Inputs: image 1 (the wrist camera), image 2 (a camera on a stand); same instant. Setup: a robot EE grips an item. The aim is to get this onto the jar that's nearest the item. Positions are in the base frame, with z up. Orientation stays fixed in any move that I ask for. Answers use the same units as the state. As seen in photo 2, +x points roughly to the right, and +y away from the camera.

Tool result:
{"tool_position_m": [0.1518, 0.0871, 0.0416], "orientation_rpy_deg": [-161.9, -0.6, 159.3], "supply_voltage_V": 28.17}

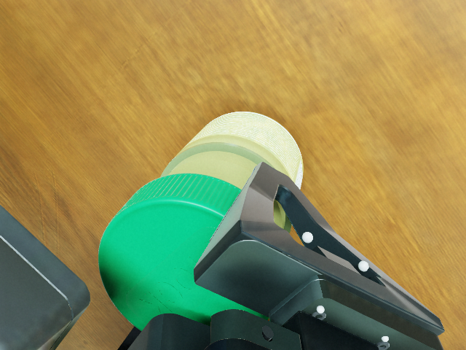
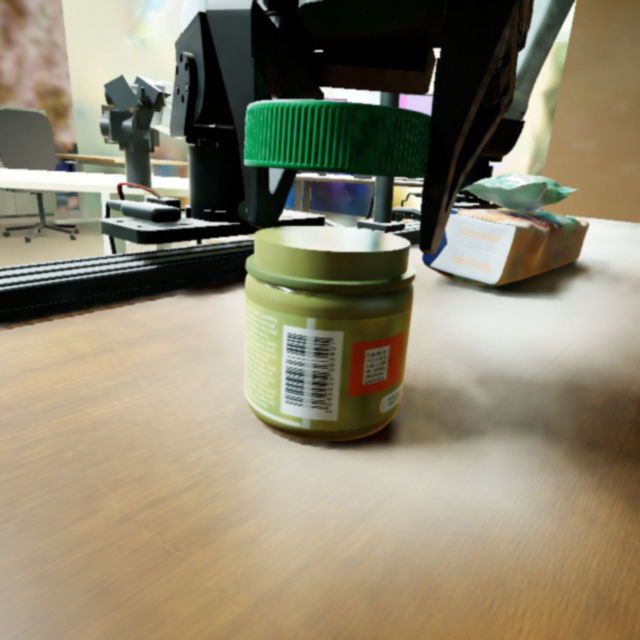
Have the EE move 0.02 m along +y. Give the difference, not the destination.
[0.0000, 0.0200, 0.0000]
